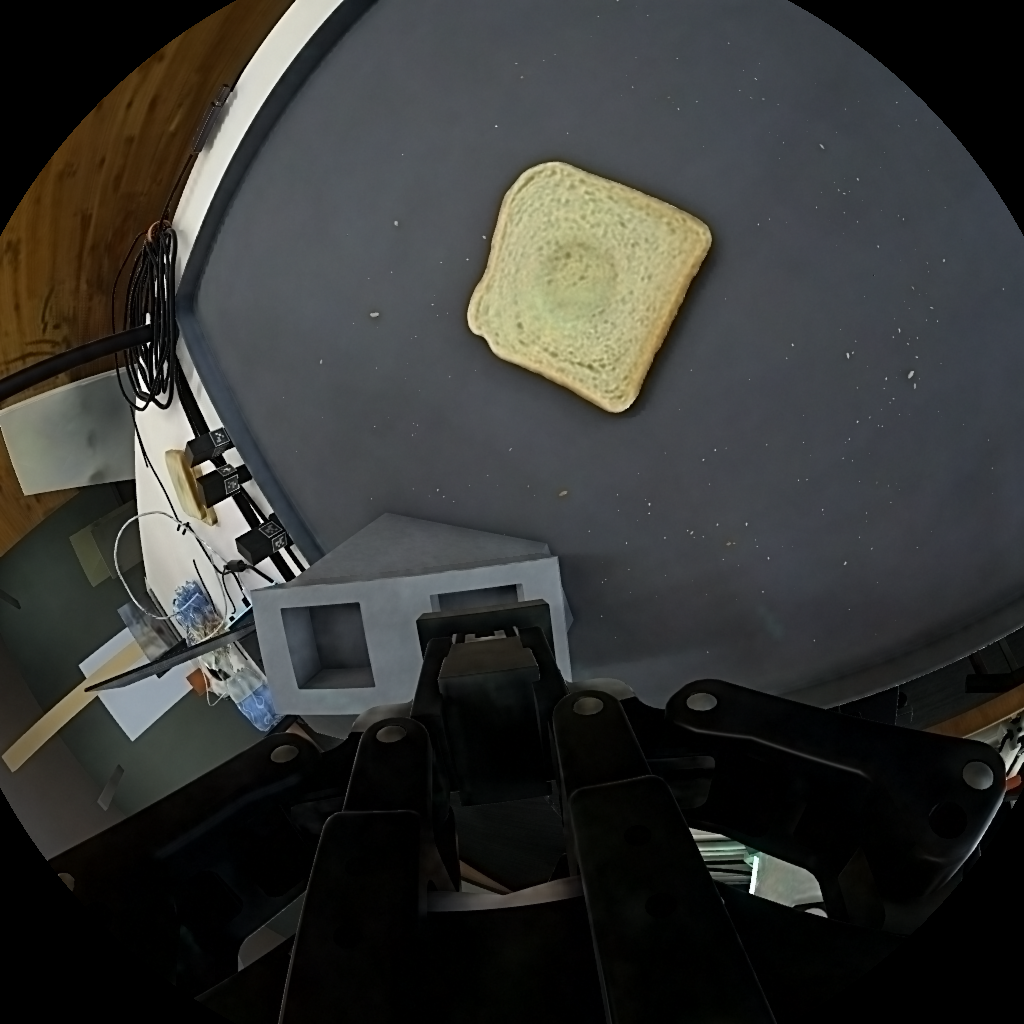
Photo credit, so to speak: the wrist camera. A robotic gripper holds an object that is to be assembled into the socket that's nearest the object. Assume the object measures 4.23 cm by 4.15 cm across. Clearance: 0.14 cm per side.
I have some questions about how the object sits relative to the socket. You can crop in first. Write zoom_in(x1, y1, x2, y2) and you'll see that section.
zoom_in(390, 500, 720, 830)
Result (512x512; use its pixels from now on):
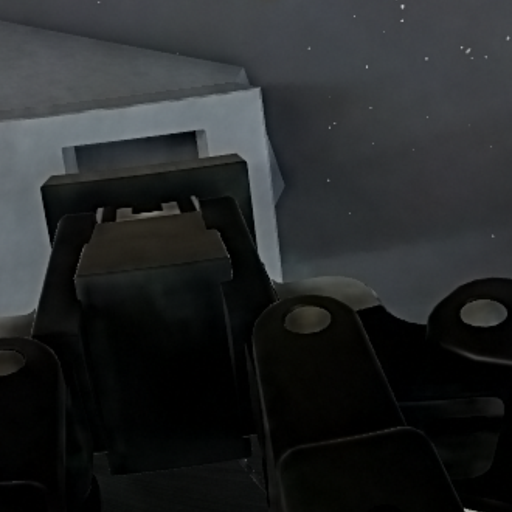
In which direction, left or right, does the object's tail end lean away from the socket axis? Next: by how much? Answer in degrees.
Left, 0.8°
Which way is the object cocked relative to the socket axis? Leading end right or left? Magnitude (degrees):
Right, 0.8°
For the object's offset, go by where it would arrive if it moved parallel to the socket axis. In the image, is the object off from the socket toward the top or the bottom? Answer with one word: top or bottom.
top
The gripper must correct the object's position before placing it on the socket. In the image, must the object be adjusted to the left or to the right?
To the left
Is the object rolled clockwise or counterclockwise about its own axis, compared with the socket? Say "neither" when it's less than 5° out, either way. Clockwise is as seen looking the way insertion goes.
neither
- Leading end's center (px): (156, 253)
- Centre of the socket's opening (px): (143, 208)
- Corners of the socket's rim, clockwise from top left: (61, 147), (206, 128), (223, 263), (83, 281)
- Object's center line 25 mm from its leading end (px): (160, 291)
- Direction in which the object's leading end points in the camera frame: [-0.08, 0.09, 0.99]
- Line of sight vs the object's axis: 16.7°
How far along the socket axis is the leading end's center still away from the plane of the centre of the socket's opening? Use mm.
Unclear when looking along the axis: about 37 to 58 mm. A side view would settle it.
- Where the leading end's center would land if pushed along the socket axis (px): (148, 200)
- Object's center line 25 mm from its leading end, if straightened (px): (162, 293)
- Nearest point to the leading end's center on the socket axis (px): (149, 264)
